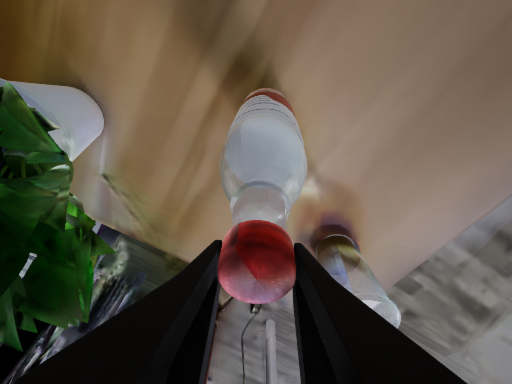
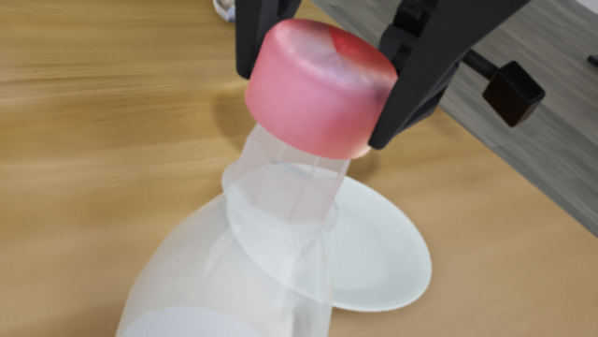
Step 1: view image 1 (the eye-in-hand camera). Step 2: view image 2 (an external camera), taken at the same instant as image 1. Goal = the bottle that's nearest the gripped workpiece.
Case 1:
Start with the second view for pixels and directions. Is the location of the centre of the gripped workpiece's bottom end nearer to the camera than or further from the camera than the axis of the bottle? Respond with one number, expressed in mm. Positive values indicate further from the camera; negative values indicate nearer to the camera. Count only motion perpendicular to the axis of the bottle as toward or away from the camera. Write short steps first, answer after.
The second view: leading end at [309, 116], bottle at [299, 148]
The first view: leading end at [257, 249], bottle at [259, 225]
Let g be the gap along the axis, d the offset away from the second view's camera, and s the offset to the right in the second view
s ≈ -0.8 mm
In the second view it looks 7.8 mm out along the axis: 0.87 g + 0.5 d = 7.8
In the first view it looks 10.8 mm out along the axis: 0.61 g - 0.78 d - 0.16 s = 10.8
Solving: g = 11.6 mm, d = -4.6 mm
Final answer: -4.6
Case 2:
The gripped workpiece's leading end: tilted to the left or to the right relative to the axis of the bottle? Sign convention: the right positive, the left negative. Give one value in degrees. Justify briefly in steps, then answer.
Leading end at [309, 116]
10 mm back along its center line: [325, 79]
If it were straight, that would be at [325, 79]
The difference has a component of 0.8 px to the right
At about 4.44 px/mm, that's 0.8 / 4.44 = 0.2 mm
Its rear end leans asin(0.2 / 10) = 1° that way, so its leading end points to the left
Final answer: -1
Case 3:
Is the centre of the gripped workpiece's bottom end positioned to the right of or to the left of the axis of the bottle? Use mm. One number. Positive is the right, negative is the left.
-0.8
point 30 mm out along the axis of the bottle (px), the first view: [256, 273]
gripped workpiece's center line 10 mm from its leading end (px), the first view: [257, 265]
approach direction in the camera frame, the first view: [0.05, -0.50, 0.86]
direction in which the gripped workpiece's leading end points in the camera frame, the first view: [0.03, -0.50, 0.87]
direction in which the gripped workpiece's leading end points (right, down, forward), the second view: [-0.35, 0.78, 0.52]
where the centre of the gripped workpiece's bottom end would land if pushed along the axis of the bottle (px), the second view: [293, 155]
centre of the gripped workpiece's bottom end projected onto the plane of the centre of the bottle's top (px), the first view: [258, 232]
